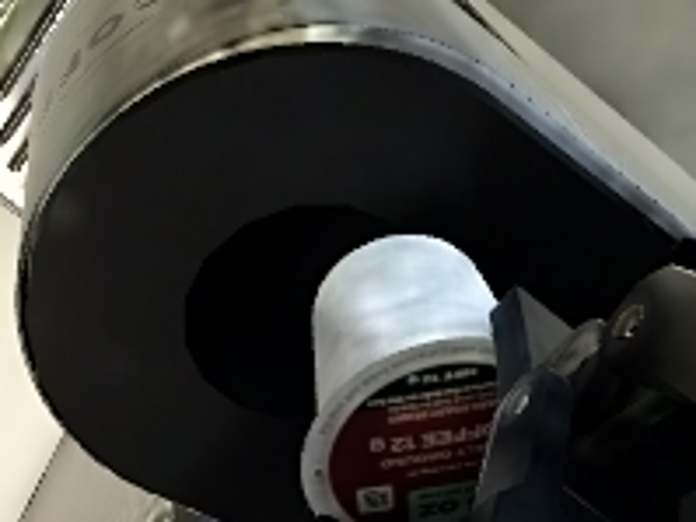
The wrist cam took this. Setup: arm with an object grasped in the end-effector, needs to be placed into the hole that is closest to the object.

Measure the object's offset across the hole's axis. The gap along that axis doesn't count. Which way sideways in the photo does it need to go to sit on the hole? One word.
left
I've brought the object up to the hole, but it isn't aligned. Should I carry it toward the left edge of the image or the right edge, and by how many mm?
The left edge, 18 mm
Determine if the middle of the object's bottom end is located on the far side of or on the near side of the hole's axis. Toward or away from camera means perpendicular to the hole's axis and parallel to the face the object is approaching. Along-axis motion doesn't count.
near side
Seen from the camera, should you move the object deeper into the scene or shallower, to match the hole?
Deeper
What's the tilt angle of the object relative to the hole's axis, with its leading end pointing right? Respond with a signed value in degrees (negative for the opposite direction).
3
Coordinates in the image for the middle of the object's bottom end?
(397, 306)
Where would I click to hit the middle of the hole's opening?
(312, 317)
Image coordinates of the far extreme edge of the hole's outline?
(349, 407)
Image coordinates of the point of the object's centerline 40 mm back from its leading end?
(440, 437)
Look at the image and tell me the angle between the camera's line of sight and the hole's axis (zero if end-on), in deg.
35°
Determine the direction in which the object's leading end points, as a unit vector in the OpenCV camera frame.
[-0.19, -0.61, 0.77]
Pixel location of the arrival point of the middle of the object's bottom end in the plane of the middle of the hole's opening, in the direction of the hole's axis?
(381, 270)
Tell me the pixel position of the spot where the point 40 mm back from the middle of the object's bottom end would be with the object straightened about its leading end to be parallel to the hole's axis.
(452, 429)
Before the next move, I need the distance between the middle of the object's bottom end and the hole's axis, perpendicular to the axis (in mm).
19 mm
